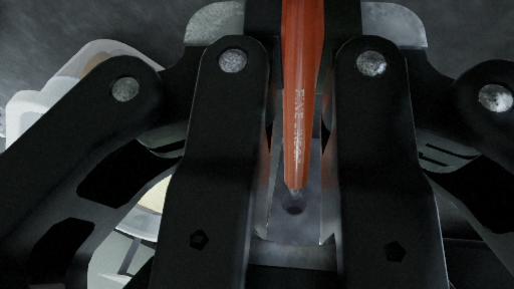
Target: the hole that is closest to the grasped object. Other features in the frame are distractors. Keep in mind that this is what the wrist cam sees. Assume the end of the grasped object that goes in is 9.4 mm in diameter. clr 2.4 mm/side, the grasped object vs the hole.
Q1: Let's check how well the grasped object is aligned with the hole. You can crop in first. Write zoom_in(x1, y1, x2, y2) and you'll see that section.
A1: zoom_in(240, 130, 350, 240)
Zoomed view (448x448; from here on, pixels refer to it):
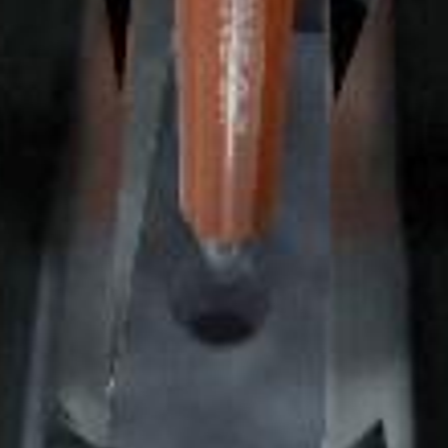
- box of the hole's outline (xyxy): [167, 249, 270, 345]
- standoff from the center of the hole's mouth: 1.1 mm
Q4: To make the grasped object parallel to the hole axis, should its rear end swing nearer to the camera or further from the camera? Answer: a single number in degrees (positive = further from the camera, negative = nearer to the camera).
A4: -4
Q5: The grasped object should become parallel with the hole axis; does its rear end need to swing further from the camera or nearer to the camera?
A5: nearer
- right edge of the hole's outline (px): [270, 298]
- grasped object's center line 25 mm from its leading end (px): [227, 190]
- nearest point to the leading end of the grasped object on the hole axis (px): [219, 293]
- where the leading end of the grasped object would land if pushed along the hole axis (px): [224, 289]
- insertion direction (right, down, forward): [0.09, 0.56, 0.82]
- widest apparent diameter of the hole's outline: 103 px
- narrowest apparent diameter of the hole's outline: 95 px
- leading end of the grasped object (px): [224, 286]
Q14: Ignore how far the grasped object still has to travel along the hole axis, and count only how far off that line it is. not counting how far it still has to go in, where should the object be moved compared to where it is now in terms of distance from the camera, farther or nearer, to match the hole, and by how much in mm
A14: nearer, 1.1 mm
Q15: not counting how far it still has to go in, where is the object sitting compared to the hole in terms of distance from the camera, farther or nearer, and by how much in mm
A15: farther, 1.1 mm
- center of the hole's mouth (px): [219, 296]
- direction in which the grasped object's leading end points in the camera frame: [0.08, 0.61, 0.79]
